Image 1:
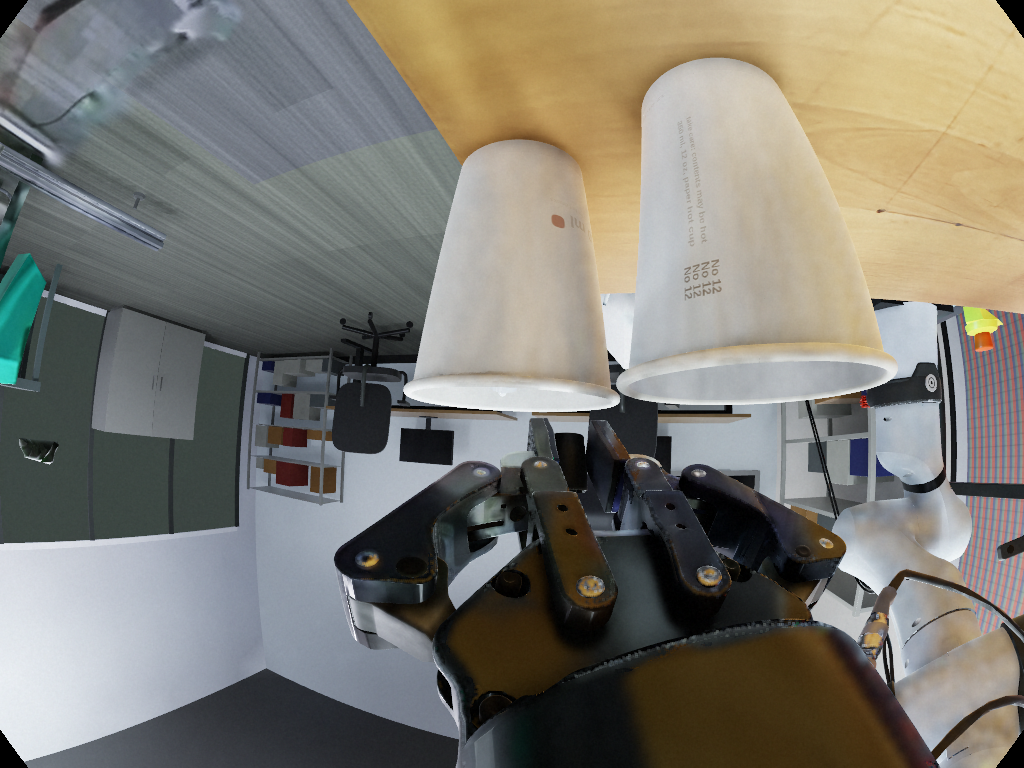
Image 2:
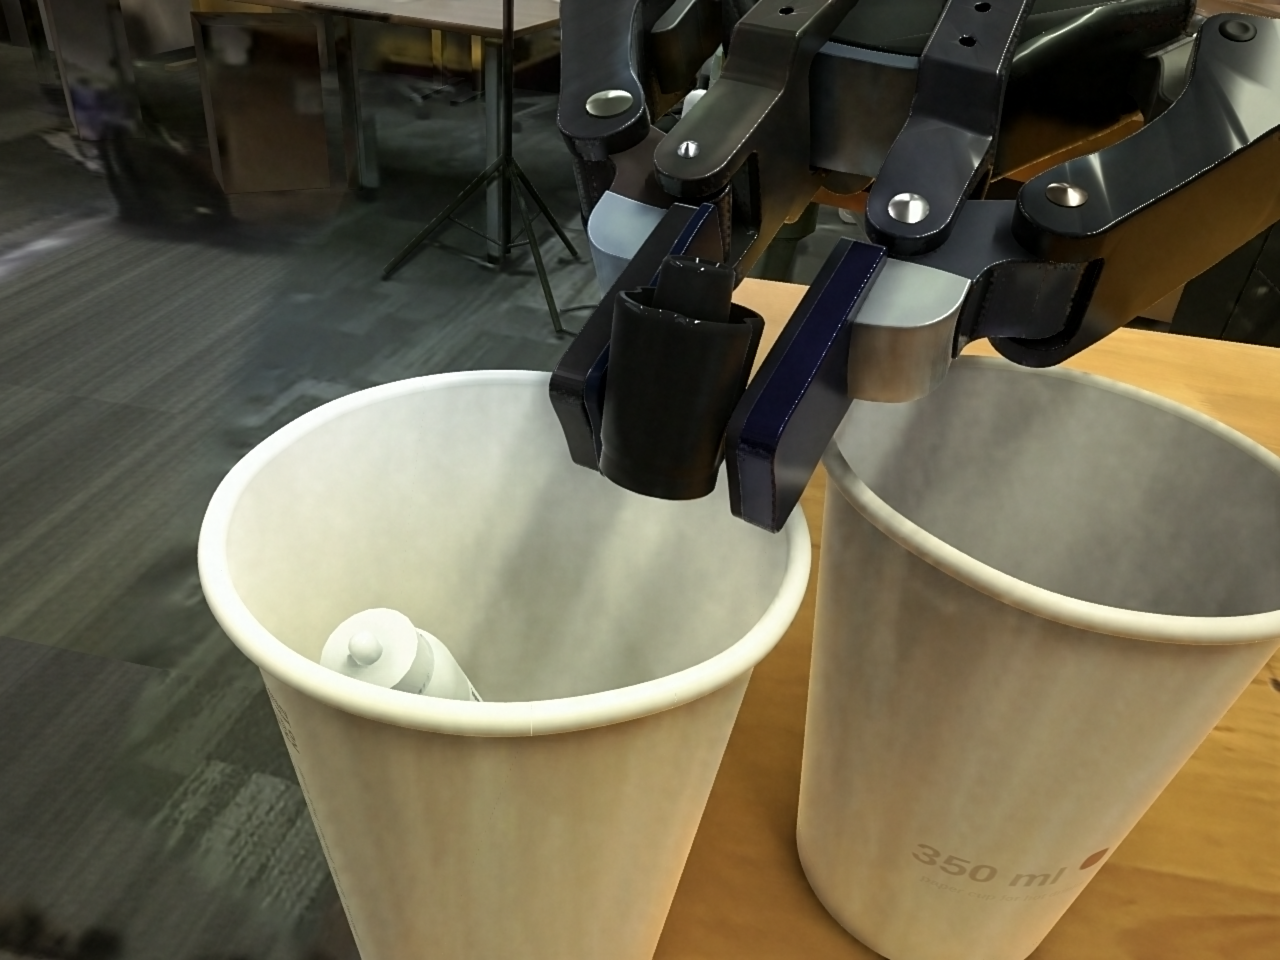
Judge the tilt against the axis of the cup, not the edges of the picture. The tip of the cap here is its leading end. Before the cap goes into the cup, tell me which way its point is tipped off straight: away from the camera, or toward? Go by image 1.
Away
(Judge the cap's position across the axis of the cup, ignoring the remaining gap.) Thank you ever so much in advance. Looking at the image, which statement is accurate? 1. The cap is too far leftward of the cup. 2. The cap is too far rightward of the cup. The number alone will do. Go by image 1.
2
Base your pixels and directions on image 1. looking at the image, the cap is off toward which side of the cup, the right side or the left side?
the right side
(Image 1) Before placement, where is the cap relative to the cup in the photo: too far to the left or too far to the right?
It's too far to the right.
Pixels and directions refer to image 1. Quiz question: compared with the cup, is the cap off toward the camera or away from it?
Away from it
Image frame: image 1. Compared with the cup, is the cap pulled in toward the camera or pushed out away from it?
Pushed out
